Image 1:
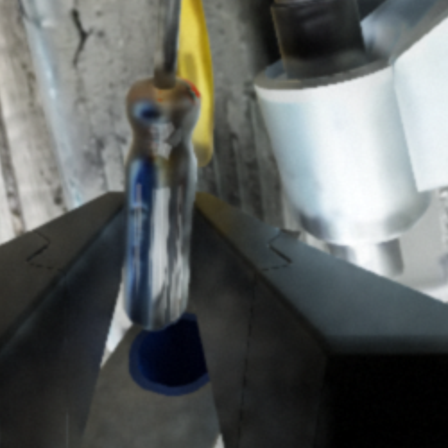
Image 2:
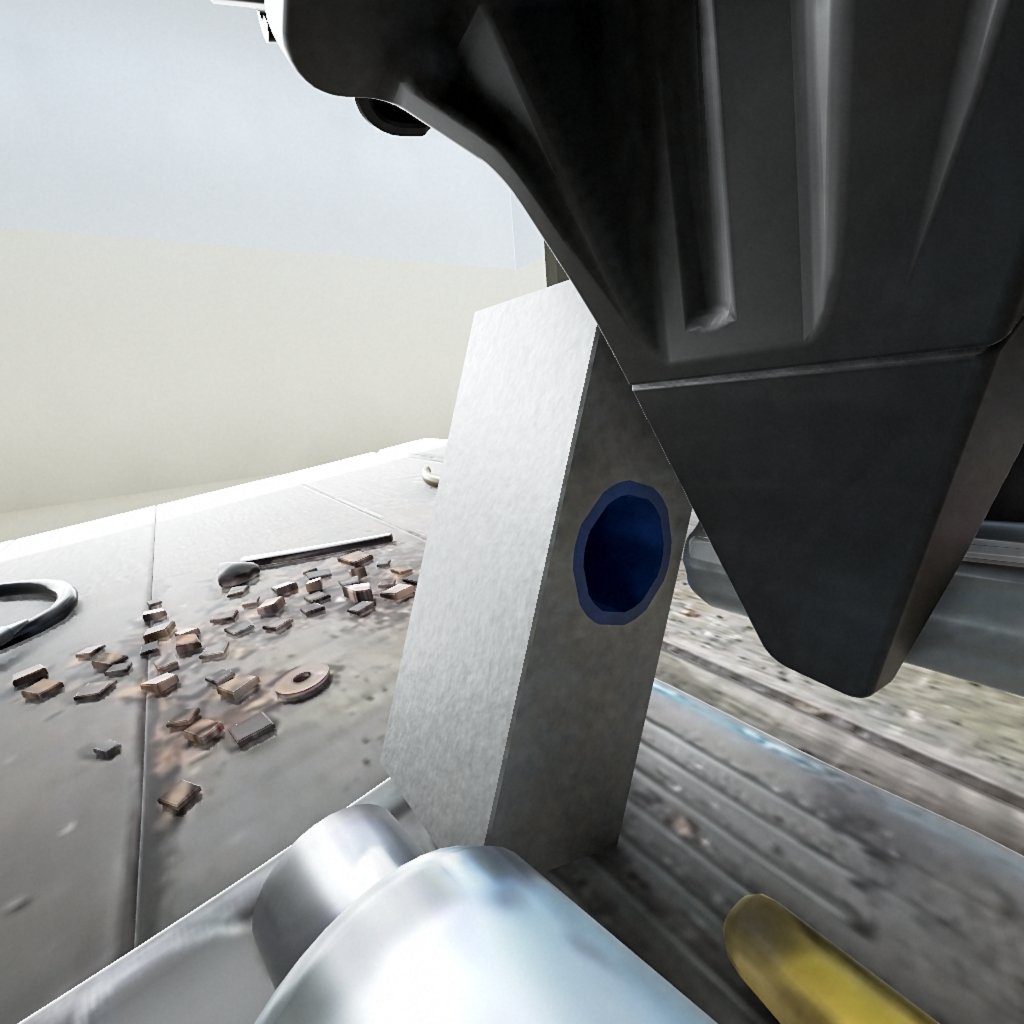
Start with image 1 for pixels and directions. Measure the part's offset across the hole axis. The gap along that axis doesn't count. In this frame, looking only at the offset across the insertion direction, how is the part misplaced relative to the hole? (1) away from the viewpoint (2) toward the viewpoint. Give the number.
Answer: 2

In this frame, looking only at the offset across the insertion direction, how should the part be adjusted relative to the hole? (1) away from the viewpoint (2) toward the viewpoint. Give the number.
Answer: 1

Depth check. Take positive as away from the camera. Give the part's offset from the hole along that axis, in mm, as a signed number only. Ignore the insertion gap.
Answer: -1.1

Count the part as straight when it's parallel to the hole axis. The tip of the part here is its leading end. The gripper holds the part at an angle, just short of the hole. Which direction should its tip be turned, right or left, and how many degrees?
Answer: Right, 9 degrees

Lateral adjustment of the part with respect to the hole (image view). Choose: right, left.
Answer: Right

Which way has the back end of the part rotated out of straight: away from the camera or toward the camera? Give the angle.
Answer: Toward the camera, 8°
